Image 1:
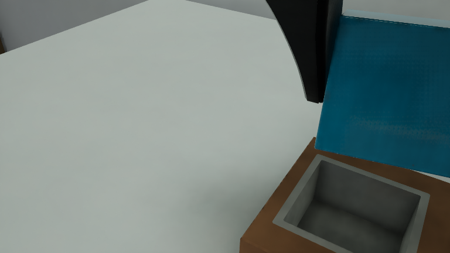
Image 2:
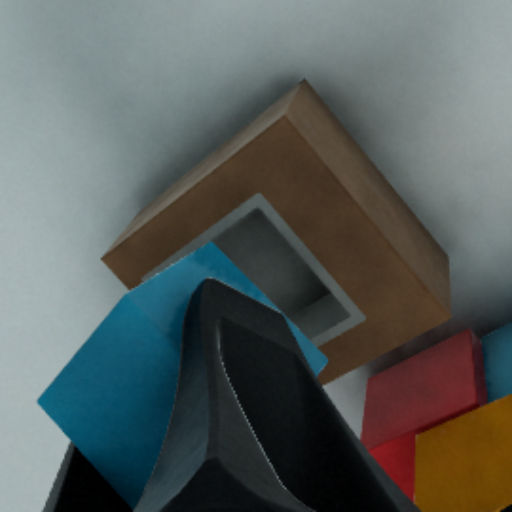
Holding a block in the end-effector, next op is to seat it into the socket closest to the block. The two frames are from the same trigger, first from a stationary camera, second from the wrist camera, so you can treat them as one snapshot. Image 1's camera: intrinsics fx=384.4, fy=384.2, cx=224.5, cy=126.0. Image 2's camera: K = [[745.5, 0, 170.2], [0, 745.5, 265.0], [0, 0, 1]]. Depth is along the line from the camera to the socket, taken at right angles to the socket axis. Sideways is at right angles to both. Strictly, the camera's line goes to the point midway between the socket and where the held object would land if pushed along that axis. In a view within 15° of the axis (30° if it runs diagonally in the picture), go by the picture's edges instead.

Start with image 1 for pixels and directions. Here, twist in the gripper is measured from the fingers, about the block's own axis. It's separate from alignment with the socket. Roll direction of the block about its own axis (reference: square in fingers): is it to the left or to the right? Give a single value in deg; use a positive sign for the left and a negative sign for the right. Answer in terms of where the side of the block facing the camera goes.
-1
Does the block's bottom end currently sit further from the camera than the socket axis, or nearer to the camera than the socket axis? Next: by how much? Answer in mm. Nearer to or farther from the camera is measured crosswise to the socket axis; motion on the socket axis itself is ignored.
further, 2.8 mm
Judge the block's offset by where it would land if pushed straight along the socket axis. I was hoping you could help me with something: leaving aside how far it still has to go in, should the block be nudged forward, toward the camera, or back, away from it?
forward
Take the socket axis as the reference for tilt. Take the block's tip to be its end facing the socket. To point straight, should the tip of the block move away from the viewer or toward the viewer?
away
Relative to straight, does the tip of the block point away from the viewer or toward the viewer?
toward
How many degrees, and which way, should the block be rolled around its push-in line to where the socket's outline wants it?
12° clockwise.
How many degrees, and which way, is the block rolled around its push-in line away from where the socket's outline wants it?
12° counterclockwise.
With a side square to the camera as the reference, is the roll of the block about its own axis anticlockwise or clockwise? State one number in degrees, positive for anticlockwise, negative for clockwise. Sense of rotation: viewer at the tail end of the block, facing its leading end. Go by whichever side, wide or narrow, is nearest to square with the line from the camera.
6
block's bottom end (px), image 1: (379, 140)
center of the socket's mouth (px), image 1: (354, 207)
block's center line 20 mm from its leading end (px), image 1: (395, 82)
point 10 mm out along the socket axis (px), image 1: (360, 188)
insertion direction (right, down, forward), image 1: [-0.02, 0.82, 0.57]
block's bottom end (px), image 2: (221, 347)
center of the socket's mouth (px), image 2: (249, 298)
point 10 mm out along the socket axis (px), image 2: (242, 316)
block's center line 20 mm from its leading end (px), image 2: (183, 381)
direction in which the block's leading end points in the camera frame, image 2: [0.48, -0.30, 0.83]
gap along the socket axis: 30.1 mm
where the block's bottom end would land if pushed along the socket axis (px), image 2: (245, 288)
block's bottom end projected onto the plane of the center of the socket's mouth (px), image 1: (359, 204)
